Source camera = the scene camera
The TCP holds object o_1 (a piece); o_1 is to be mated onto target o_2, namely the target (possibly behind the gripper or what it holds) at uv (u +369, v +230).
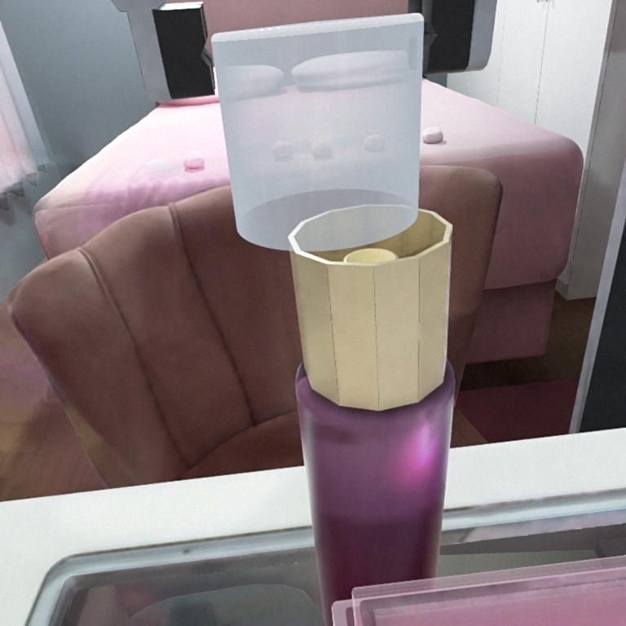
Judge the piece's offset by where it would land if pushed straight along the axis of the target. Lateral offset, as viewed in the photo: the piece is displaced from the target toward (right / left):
Left
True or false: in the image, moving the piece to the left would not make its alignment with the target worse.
False
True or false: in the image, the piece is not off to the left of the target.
False
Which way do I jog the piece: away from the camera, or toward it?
toward
